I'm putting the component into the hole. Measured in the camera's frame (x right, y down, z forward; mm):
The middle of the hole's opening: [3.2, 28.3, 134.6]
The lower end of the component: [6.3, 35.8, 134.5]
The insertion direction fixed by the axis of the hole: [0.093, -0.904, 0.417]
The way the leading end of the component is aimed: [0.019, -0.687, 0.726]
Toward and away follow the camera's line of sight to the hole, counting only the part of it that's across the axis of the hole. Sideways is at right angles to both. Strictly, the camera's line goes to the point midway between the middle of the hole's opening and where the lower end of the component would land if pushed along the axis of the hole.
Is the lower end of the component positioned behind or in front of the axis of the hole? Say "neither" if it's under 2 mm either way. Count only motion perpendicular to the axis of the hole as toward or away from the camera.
behind

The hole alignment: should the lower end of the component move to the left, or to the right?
left

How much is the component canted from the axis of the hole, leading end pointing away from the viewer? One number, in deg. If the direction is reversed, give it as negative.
22

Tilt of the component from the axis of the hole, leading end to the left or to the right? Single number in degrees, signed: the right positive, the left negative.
-4
